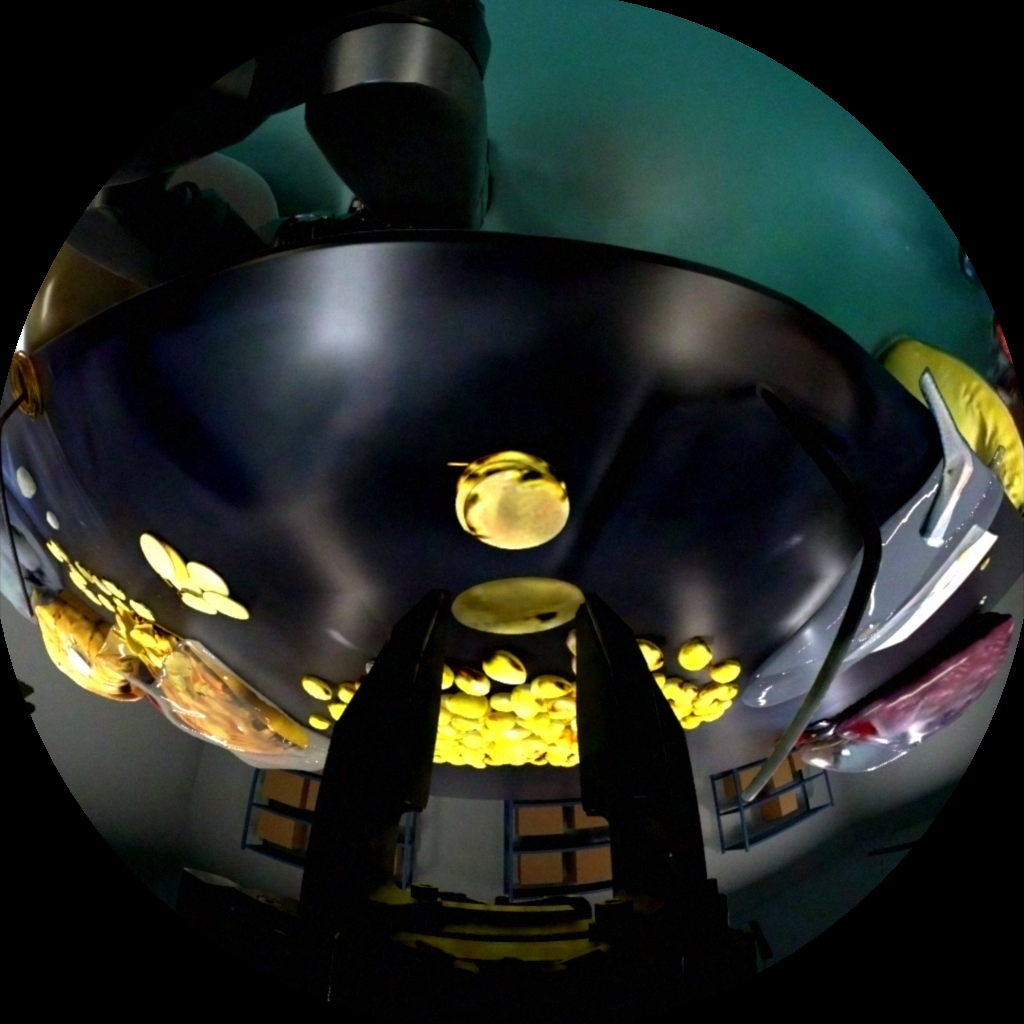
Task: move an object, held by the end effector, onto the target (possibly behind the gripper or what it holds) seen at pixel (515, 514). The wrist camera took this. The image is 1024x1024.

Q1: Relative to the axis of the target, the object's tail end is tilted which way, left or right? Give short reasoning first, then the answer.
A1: Leading end at (517, 602)
10 mm back along its center line: (520, 640)
If it were straight, that would be at (518, 637)
The difference has a component of 2.3 px right
At about 4.24 px/mm, that's 2.3 / 4.24 = 0.5 mm
Its tail end leans asin(0.5 / 10) = 3° that way, so its leading end points left
Answer: right

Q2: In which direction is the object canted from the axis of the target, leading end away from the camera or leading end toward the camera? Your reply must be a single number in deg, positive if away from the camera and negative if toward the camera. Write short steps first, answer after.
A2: Leading end at (517, 602)
10 mm back along its center line: (520, 640)
If it were straight, that would be at (518, 637)
The difference has a component of 4.1 px away from the camera
At about 1.99 px/mm, that's 4.1 / 1.99 = 2.1 mm
Its tail end leans asin(2.1 / 10) = 12° that way, so its leading end points toward the camera
Answer: -12

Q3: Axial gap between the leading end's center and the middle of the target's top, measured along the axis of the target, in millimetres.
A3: 33.4 mm

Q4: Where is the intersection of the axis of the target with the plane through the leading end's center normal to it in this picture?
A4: (516, 603)

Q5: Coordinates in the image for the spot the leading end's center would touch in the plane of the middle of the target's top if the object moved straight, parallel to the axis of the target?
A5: (516, 514)
